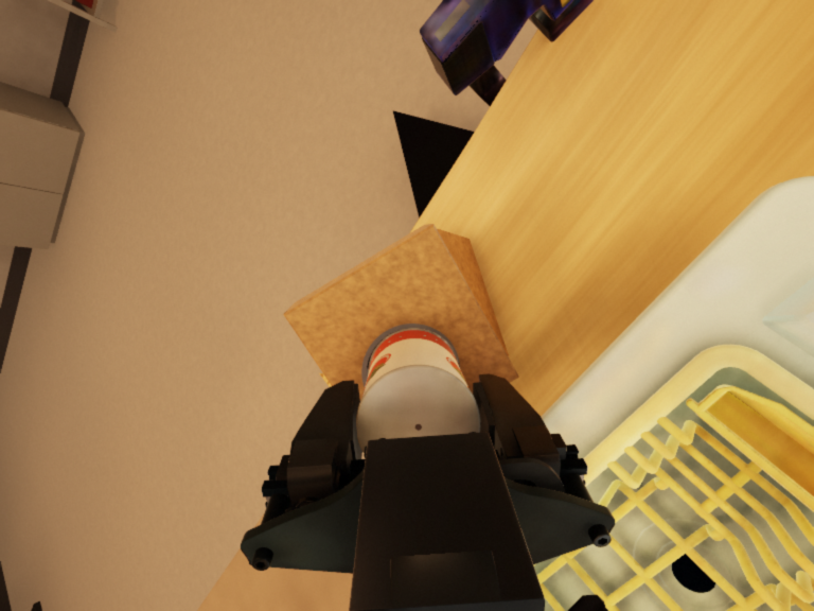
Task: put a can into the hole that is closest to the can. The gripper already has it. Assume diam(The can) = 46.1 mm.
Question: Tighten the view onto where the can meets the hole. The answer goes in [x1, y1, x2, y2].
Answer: [330, 240, 530, 440]
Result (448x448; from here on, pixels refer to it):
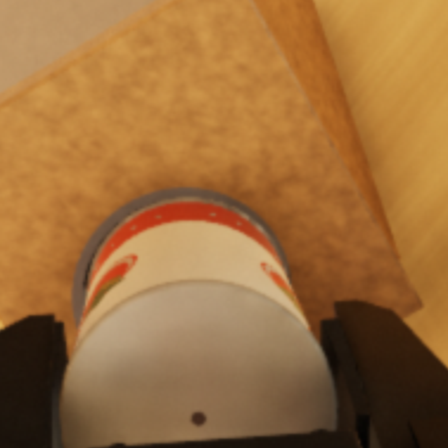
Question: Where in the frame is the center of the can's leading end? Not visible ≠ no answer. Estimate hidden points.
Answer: x=188, y=296
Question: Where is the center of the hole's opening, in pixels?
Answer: x=182, y=295
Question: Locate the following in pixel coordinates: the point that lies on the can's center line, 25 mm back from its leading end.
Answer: x=191, y=338
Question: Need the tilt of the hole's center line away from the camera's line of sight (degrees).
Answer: 20
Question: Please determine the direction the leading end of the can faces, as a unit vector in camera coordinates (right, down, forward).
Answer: [-0.01, -0.18, 0.98]
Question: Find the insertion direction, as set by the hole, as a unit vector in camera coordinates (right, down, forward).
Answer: [-0.09, -0.18, 0.98]
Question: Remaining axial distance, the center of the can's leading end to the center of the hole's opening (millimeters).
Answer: 10 mm
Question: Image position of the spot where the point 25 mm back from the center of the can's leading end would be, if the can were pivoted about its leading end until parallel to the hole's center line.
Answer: x=201, y=338
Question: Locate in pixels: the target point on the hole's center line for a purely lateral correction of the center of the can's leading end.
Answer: x=187, y=309
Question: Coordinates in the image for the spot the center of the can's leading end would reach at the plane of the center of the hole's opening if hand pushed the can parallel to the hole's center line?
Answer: x=183, y=282
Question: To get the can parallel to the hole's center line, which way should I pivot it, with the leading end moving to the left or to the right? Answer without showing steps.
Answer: left
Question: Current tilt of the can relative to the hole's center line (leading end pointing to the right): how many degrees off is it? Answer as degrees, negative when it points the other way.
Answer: 4
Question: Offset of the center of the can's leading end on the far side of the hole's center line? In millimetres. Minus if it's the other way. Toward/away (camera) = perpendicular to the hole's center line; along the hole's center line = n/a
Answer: -3
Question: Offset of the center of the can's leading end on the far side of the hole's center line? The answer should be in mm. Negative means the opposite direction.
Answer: -3
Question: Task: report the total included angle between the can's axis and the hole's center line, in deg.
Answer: 5
